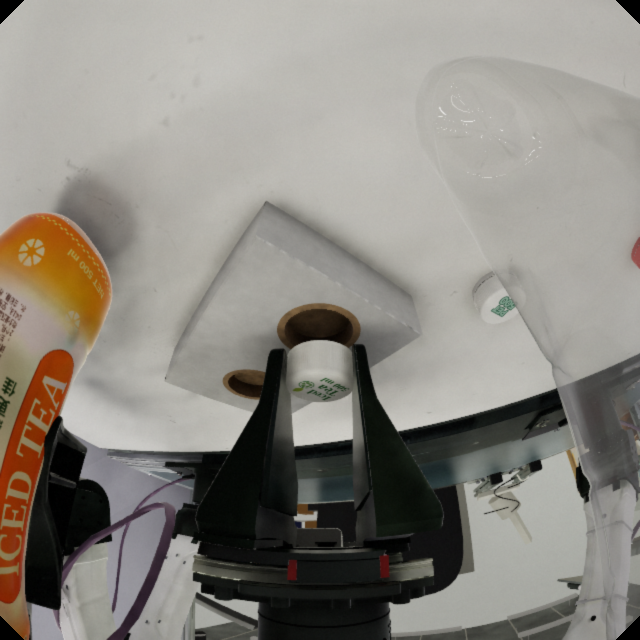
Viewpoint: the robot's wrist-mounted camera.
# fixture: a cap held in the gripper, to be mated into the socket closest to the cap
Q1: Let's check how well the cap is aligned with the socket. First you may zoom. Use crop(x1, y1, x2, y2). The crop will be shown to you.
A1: crop(280, 280, 400, 400)
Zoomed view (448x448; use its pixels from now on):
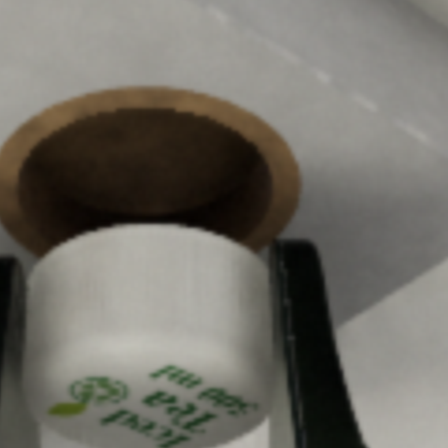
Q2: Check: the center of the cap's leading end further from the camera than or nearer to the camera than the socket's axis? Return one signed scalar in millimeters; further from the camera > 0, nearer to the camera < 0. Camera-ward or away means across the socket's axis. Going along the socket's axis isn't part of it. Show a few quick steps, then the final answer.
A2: Leading end at (150, 296), socket at (145, 195)
Gap along the axis ≈ 9.6 mm
Pushed straight in, it lands at (150, 234)
Its miss has a component of 38.6 px further from the camera
Scale that way ≈ 4.89 px/mm
Offset = 38.6 / 4.89 = 7.9 mm
Answer: 7.9
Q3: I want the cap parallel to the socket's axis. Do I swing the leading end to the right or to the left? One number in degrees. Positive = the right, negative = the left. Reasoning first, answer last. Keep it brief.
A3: Leading end at (150, 296)
10 mm back along its center line: (150, 367)
If it were straight, that would be at (151, 367)
The difference has a component of 1.0 px to the left
At about 8.49 px/mm, that's 1.0 / 8.49 = 0.1 mm
Its rear end leans asin(0.1 / 10) = 1° that way, so its leading end points to the right
Answer: -1
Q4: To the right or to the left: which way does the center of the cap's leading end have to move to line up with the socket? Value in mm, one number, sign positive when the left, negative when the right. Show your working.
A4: Leading end at (150, 296), socket at (145, 195)
Gap along the axis ≈ 9.6 mm
Pushed straight in, it lands at (150, 234)
Its miss has a component of 5.0 px to the right
Scale that way ≈ 7.98 px/mm
Offset = 5.0 / 7.98 = 0.6 mm
Answer: 0.6
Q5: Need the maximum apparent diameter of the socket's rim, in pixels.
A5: 257
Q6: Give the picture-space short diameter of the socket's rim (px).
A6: 161
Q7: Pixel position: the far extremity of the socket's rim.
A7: (145, 269)
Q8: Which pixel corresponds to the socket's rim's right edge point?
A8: (273, 194)
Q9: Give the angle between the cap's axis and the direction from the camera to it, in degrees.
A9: 57
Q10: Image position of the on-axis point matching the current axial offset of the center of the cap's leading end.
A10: (145, 259)
